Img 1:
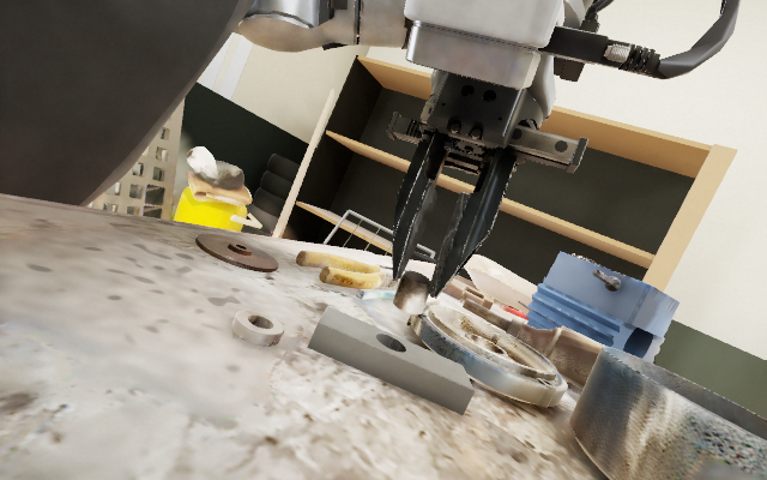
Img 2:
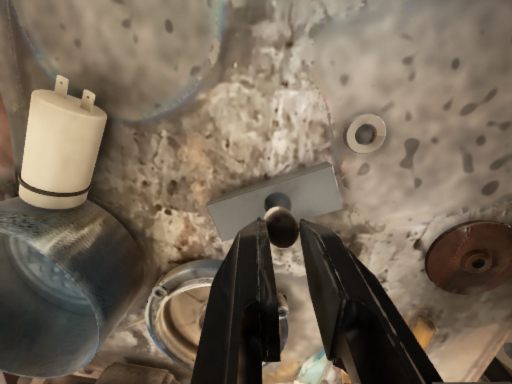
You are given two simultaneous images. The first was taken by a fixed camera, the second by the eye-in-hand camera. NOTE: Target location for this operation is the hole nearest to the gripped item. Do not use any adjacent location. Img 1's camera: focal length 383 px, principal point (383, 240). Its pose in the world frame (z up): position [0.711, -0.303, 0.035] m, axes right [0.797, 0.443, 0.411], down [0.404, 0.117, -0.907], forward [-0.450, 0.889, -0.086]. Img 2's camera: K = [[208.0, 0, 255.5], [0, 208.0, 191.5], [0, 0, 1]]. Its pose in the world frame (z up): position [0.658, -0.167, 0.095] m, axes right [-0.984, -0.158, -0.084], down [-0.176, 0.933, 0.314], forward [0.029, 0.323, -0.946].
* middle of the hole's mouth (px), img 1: (391, 342)
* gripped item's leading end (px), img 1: (407, 306)
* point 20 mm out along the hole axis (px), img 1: (407, 308)
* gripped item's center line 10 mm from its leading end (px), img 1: (414, 288)
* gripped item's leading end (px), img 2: (278, 222)
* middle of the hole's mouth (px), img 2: (277, 205)
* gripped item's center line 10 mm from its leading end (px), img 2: (280, 227)
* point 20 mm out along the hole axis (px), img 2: (278, 219)
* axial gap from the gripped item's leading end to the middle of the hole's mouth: 21.0 mm
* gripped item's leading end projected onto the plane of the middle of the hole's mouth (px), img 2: (278, 207)
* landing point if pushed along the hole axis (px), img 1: (391, 342)
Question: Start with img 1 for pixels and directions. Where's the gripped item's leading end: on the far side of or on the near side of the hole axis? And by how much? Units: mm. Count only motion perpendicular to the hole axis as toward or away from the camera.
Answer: 0.8 mm to the far side
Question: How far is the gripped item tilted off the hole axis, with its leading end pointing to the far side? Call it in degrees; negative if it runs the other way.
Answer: 10
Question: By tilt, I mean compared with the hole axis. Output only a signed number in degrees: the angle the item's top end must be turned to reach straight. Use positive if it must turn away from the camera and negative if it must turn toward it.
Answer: 10
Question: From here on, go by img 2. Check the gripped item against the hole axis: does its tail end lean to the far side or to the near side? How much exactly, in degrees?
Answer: 10° to the near side
